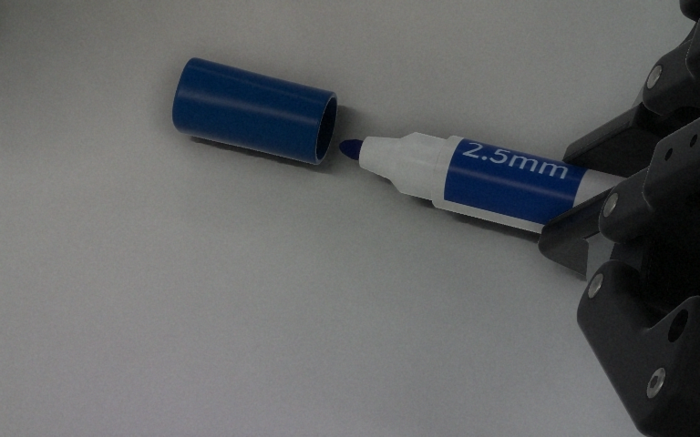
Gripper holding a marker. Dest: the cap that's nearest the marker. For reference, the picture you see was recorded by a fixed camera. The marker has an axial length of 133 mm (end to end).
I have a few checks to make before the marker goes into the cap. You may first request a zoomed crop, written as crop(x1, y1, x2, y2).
crop(270, 20, 480, 230)
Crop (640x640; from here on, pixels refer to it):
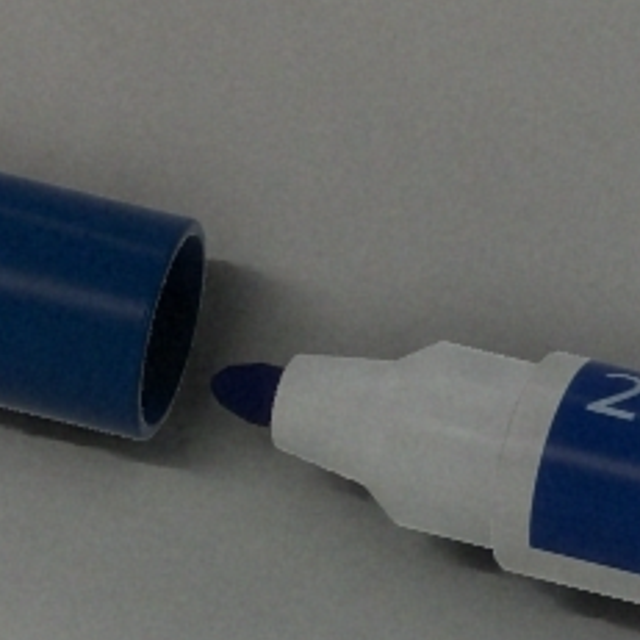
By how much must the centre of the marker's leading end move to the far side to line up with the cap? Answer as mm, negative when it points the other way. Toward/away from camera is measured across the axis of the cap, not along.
1
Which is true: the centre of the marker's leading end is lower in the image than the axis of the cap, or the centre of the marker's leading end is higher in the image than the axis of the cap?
Lower
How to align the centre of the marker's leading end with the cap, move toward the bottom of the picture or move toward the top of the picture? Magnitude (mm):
3 mm up
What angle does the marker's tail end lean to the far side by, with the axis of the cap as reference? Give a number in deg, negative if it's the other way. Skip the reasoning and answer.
-7
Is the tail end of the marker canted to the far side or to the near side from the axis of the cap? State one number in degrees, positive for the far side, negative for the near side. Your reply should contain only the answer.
-7
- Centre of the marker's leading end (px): (211,381)
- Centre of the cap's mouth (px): (172,330)
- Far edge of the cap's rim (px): (192,335)
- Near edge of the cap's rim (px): (152,325)
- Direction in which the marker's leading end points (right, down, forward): [-0.92, -0.24, 0.31]
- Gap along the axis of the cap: 4 mm
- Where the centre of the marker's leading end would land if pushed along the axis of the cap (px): (161,369)
